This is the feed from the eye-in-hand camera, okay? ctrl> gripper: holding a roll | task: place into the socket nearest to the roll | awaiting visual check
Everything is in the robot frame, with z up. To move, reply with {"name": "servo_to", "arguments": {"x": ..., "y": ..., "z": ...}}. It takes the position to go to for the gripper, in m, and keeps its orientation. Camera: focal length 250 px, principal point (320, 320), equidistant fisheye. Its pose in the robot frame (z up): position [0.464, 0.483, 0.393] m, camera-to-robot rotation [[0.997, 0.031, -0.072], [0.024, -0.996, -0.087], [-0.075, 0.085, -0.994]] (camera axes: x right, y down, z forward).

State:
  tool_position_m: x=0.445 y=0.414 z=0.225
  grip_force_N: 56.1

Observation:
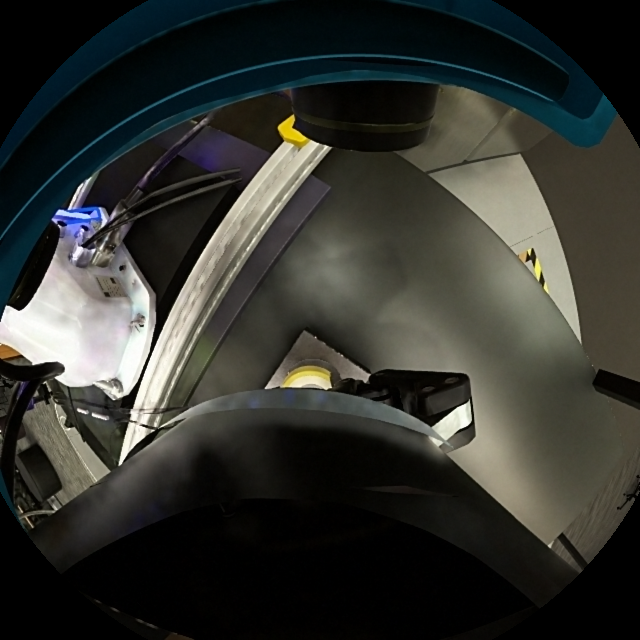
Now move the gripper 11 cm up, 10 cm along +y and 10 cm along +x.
{"name": "servo_to", "arguments": {"x": 0.545, "y": 0.514, "z": 0.335}}
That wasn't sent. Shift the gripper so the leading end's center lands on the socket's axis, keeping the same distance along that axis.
{"name": "servo_to", "arguments": {"x": 0.445, "y": 0.414, "z": 0.225}}
